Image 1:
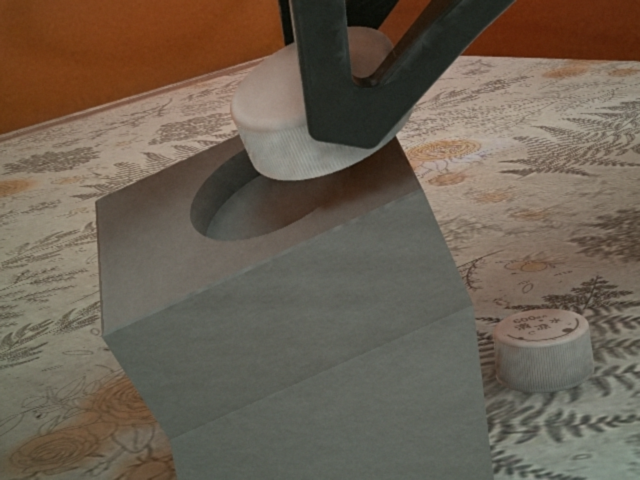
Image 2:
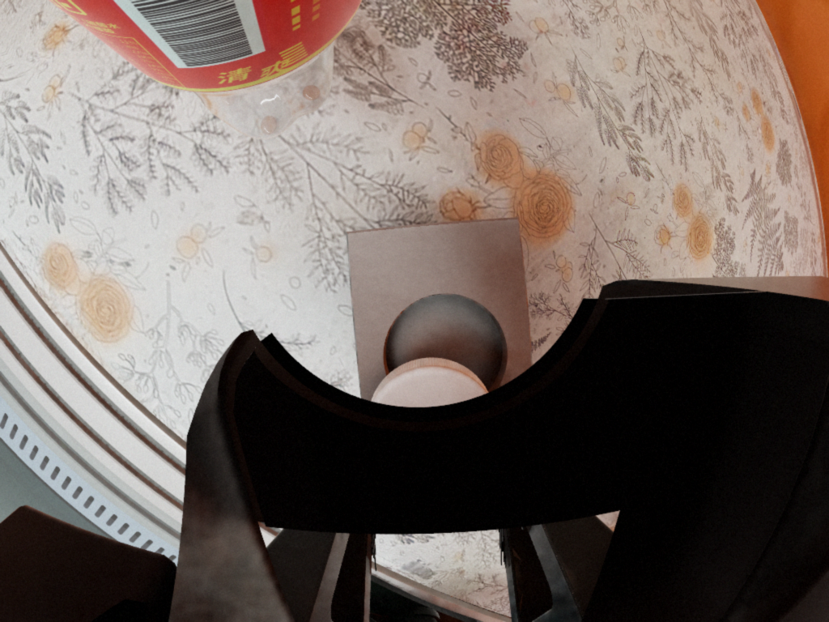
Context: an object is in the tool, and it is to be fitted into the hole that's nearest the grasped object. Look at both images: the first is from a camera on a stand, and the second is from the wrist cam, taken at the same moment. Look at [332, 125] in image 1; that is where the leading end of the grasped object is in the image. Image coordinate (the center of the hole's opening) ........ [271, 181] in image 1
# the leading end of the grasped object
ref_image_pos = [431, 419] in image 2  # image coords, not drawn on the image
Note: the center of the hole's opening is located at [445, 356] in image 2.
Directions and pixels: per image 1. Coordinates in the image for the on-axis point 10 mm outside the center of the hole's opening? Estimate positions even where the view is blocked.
[254, 147]

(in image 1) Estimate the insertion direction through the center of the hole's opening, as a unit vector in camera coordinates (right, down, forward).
[0.38, 0.75, 0.53]

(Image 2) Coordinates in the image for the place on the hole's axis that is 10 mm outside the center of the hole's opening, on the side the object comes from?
[447, 360]

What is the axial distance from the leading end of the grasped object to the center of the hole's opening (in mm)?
10.1

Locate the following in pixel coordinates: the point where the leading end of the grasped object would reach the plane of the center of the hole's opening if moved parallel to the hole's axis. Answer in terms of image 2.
[430, 410]

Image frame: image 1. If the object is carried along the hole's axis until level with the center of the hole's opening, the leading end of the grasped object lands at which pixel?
[349, 161]

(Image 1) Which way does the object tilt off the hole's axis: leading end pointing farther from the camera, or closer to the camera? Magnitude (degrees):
0°

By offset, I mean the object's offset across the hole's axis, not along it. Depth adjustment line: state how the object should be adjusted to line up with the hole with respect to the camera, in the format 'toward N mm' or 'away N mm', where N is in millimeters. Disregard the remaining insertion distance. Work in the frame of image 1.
away 7.7 mm

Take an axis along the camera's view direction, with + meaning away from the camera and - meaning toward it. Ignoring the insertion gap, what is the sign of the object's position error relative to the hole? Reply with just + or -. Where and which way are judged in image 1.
-
